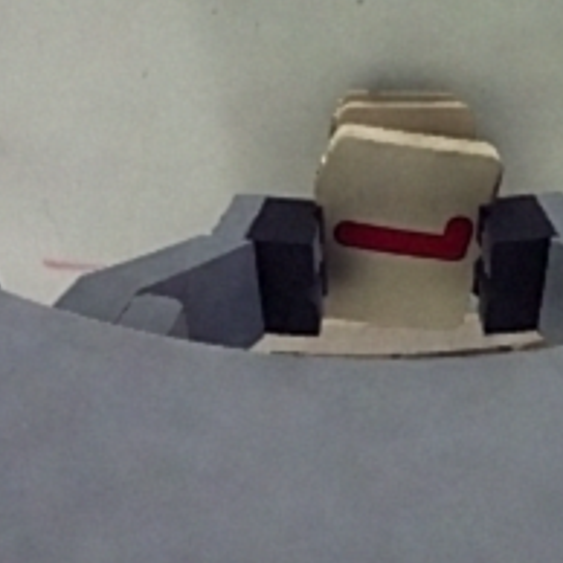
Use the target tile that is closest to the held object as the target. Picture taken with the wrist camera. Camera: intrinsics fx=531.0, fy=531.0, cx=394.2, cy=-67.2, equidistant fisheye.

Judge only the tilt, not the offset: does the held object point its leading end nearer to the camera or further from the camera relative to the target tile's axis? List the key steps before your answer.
If it were straight, the held object would be seen about 20° from end-on
It's seen about 30° from end-on
Its rear end leans 30 - 20 = 10° further from the camera, so its leading end points nearer to the camera
Answer: nearer

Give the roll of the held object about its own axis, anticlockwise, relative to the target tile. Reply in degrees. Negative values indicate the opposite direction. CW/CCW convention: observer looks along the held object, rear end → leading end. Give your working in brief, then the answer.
Across its leading end, its midline runs from x=312, y=214 to x=477, y=236
Matched to the target tile, that would run from x=311, y=225 to x=479, y=225
So it's rolled about 9° clockwise
Answer: -9

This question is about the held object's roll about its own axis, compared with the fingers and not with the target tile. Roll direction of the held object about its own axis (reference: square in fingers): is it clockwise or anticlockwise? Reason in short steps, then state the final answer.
Across its leading end, its midline runs from x=312, y=214 to x=477, y=236
Square in the fingers, that would run from x=311, y=225 to x=479, y=225
So it's rolled about 9° clockwise
Answer: clockwise

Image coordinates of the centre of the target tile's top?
x=402, y=195

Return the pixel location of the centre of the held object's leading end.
x=395, y=227

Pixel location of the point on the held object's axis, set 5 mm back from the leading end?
x=396, y=242

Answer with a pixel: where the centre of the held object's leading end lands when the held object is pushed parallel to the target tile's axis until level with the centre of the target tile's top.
x=394, y=203
